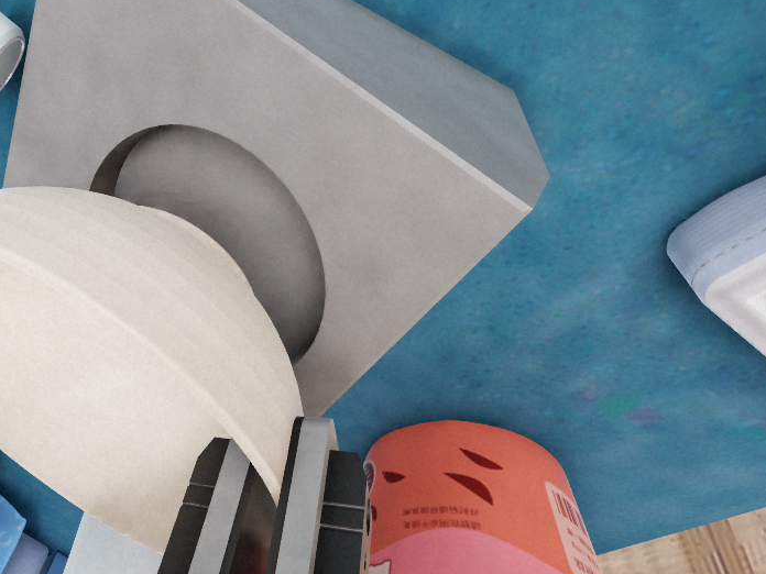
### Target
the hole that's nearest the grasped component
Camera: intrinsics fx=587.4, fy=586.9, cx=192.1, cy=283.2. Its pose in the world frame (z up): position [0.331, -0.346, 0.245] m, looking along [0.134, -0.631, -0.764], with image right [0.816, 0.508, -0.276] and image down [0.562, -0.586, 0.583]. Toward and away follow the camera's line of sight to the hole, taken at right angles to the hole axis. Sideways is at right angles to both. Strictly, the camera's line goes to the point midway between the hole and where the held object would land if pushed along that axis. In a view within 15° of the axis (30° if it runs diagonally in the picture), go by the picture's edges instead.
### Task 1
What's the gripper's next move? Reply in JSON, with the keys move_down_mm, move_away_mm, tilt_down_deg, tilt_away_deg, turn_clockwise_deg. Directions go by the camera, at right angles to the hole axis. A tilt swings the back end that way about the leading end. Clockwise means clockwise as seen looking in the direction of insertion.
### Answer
{"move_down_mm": -1.1, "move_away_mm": -0.8, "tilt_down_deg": -14, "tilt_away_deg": -8, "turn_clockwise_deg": 0}
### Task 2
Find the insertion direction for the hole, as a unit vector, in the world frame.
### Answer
[0.33, 0.10, -0.94]
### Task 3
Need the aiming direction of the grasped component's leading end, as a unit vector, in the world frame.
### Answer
[0.12, 0.27, -0.96]
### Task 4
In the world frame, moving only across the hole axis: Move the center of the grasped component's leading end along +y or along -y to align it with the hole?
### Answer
+y
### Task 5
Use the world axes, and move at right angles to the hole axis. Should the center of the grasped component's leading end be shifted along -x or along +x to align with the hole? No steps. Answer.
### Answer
-x
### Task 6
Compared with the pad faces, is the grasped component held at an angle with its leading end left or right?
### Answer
right
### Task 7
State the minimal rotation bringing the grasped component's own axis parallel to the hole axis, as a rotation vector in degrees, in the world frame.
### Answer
[-9, -12, -4]
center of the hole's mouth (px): [190, 264]
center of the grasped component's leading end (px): [169, 282]
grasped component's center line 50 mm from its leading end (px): [62, 416]
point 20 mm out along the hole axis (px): [148, 292]
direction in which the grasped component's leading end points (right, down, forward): [0.50, -0.65, 0.58]
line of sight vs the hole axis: 45°
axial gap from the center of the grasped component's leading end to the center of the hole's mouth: 10 mm
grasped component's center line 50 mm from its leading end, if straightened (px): [39, 373]
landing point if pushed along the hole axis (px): [190, 268]
